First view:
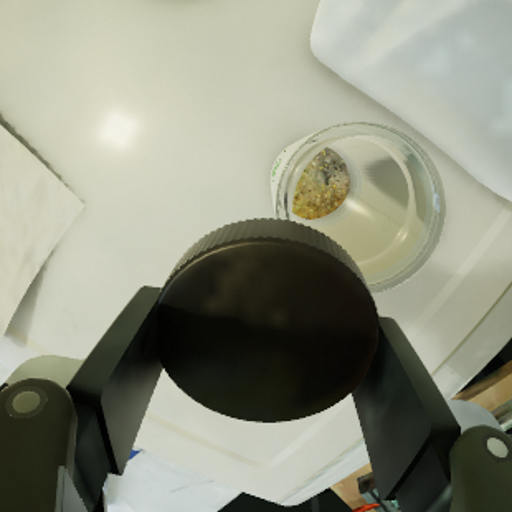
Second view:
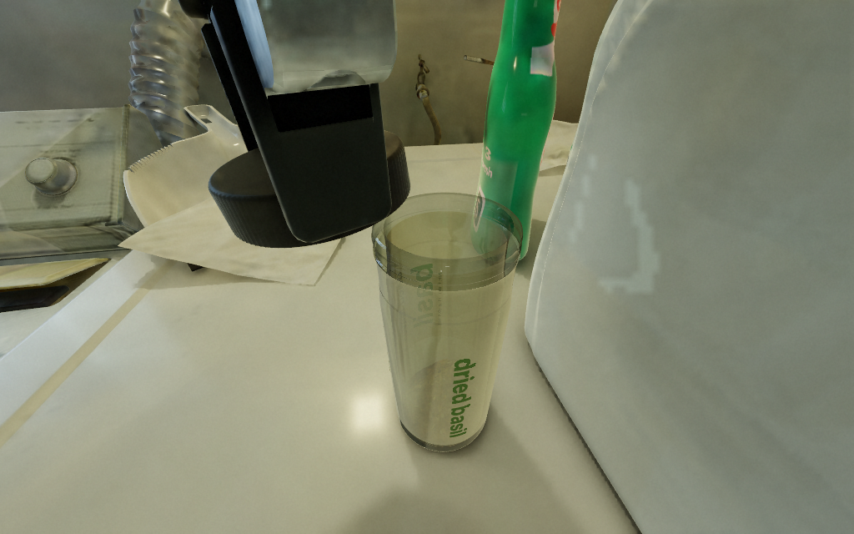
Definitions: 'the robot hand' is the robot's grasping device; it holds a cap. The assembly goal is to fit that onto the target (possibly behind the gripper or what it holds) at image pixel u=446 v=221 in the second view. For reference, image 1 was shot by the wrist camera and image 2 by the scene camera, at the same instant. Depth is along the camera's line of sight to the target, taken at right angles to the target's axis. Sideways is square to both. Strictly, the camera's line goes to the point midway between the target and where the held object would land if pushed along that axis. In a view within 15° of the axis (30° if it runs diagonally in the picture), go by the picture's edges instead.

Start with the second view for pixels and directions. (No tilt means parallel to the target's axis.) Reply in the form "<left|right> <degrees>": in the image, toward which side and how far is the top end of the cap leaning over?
left 6

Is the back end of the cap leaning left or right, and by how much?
Left, 6°

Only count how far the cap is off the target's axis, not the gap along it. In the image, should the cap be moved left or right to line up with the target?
Right

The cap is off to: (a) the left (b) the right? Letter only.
a

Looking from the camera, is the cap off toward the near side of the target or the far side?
Far side

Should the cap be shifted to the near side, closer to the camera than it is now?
Yes
